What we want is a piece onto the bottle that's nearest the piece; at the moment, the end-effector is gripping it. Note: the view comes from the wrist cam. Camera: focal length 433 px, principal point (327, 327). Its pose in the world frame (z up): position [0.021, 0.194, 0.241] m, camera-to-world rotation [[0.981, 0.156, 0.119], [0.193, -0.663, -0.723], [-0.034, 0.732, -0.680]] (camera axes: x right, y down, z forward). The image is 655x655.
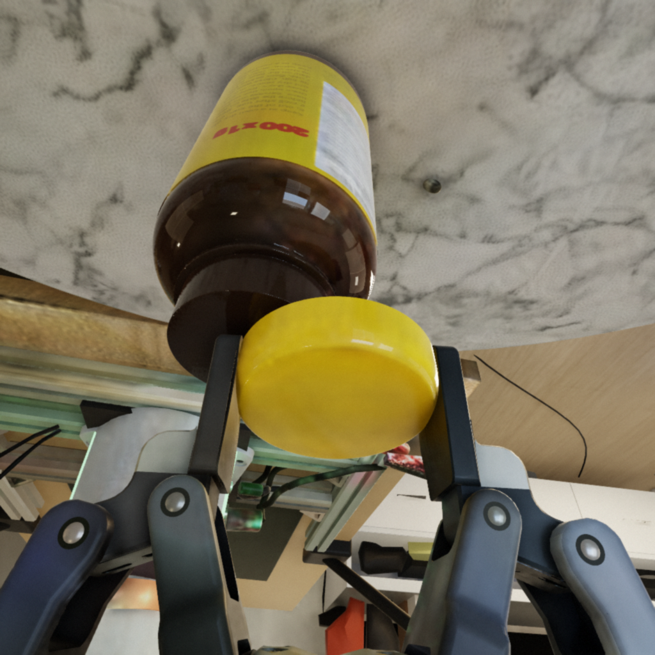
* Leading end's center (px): (335, 368)
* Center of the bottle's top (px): (249, 350)
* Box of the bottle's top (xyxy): [167, 290, 331, 396]
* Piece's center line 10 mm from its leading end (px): (335, 397)
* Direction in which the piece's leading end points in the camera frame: [0.02, -0.71, 0.71]
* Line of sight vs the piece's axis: 50 degrees
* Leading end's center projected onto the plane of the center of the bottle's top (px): (336, 353)
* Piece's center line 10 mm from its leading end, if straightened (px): (335, 397)

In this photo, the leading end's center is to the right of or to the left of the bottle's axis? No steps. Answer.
Right

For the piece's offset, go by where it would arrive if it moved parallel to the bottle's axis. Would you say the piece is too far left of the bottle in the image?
No

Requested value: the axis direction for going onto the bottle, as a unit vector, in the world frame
[0.00, 0.00, -1.00]

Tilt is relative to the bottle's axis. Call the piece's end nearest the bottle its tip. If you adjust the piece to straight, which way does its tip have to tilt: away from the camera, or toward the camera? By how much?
Toward the camera, 2 degrees

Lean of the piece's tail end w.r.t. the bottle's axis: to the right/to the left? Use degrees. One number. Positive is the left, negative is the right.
-1

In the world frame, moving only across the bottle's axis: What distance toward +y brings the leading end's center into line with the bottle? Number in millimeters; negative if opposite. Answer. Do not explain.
-5.1

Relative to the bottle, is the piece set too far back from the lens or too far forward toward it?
Too far forward toward the lens, 3.5 mm.

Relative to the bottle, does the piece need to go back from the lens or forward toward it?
Back from the lens, 3.5 mm.

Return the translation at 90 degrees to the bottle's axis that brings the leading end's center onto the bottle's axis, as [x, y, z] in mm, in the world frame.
[-25.6, -5.1, 0.0]
